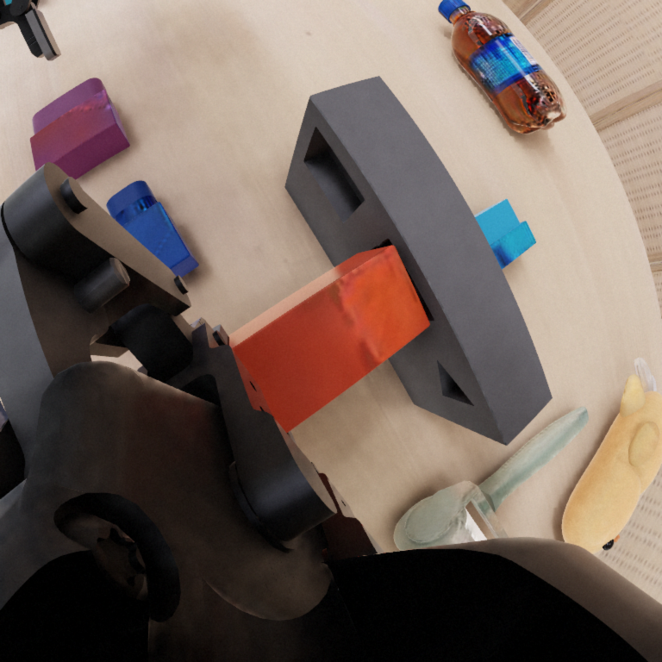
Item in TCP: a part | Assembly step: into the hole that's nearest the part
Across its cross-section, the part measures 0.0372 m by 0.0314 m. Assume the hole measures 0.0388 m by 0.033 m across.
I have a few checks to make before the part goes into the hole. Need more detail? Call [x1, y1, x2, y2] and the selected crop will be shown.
[240, 140, 560, 460]
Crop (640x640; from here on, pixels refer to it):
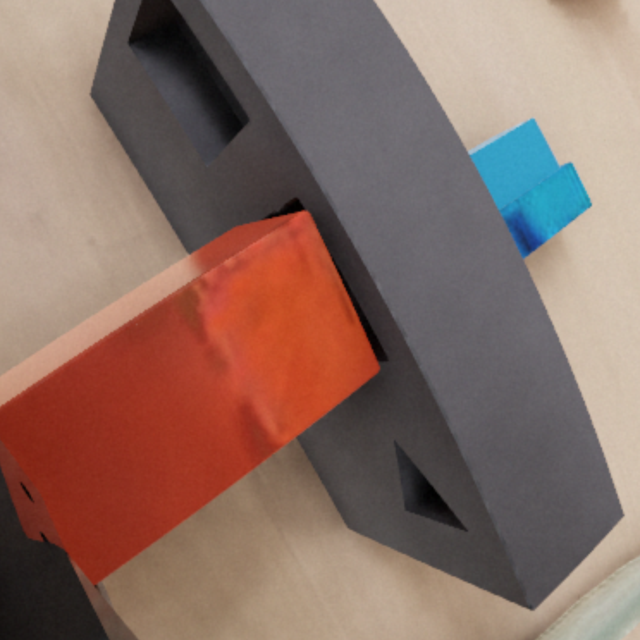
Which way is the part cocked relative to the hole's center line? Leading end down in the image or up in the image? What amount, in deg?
1.7° up
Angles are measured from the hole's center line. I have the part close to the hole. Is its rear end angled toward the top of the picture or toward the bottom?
Bottom
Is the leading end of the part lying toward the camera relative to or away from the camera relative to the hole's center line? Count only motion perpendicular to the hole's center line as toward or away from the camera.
toward
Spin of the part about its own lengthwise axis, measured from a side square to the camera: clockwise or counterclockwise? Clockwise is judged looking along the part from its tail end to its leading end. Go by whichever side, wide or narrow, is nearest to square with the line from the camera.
clockwise
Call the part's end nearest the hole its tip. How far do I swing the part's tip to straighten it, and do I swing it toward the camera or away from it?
3.7°, toward the camera
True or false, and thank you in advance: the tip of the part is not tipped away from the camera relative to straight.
False
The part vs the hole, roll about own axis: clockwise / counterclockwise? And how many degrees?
9.5° clockwise
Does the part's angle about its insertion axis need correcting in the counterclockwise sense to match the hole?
Yes.
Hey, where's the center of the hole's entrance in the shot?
(312, 289)
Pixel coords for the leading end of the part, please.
(308, 291)
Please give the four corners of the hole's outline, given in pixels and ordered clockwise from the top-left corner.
(245, 229), (297, 196), (390, 361), (322, 364)
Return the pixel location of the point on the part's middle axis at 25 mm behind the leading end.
(219, 352)
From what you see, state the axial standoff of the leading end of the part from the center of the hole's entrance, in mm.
2
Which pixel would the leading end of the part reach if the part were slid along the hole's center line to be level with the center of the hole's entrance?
(316, 286)
